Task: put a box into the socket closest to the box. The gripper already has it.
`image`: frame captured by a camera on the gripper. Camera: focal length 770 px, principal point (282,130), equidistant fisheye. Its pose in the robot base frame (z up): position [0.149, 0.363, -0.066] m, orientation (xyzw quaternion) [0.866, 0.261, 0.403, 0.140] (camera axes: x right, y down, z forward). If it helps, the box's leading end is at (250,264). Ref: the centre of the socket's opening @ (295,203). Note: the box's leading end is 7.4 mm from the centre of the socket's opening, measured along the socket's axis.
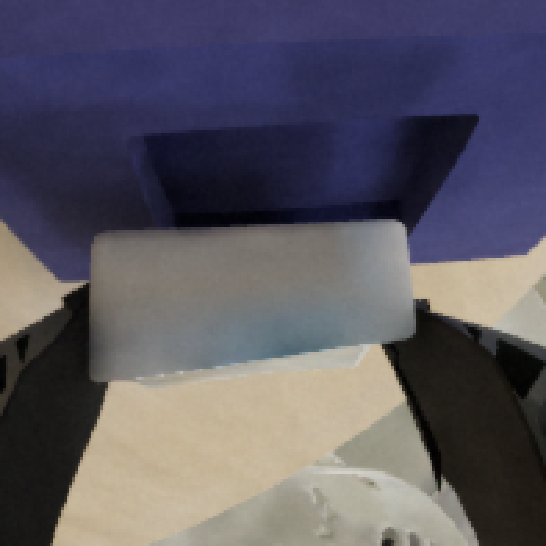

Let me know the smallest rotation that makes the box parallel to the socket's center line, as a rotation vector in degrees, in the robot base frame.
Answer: [-3, -2, -2]

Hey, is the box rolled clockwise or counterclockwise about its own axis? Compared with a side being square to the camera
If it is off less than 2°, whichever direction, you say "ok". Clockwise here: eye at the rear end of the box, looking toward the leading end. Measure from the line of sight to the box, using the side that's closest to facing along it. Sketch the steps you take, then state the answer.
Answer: Across its leading end, its midline runs from (122,268) to (379,259)
Square to the camera, that would run from (121,267) to (379,259)
So it's rolled about 1° counterclockwise
Answer: ok

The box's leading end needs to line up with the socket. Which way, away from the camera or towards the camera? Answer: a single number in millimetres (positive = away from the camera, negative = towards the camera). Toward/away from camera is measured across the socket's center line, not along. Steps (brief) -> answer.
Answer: Leading end at (250,264), socket at (295,203)
Gap along the axis ≈ 7.4 mm
Pushed straight in, it lands at (248,229)
Its miss has a component of 23.4 px away from the camera
Scale that way ≈ 1.76 px/mm
Offset = 23.4 / 1.76 = 13.3 mm
Answer: -13.3

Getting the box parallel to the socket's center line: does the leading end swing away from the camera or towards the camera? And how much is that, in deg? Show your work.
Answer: If it were straight, the box would be seen about 74° from end-on
It's seen about 78° from end-on
Its rear end leans 78 - 74 = 4° away from the camera, so its leading end points towards the camera
Answer: Away, 4°

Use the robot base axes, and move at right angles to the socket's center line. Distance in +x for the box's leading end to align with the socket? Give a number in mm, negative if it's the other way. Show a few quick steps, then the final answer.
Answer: Move right ≈ 9.3 mm, along [0.53, 0.61, 0.58]
Move away from the camera ≈ -13.3 mm, along [0.85, -0.39, -0.37]
x: 9.3 × 0.53 + -13.3 × 0.85 = -6.4 mm
Answer: -6.4

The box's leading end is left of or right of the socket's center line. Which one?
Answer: Left

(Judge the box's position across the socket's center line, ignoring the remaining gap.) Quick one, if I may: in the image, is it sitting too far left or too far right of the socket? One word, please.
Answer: left

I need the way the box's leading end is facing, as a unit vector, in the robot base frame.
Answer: [-0.04, 0.73, -0.69]

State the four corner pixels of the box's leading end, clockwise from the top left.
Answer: (86,226), (405,215), (362,288), (146,295)

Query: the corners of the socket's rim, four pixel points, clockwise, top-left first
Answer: (116,131), (483,113), (410,247), (170,260)

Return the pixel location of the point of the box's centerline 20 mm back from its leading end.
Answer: (254,366)

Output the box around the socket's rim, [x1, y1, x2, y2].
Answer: [116, 113, 483, 260]

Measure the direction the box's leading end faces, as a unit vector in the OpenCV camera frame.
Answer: [-0.04, -0.92, 0.38]

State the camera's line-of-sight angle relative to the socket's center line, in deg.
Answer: 69°

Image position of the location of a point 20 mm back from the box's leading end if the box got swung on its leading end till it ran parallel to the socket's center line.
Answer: (255,365)

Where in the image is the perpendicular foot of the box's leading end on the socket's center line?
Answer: (298,241)
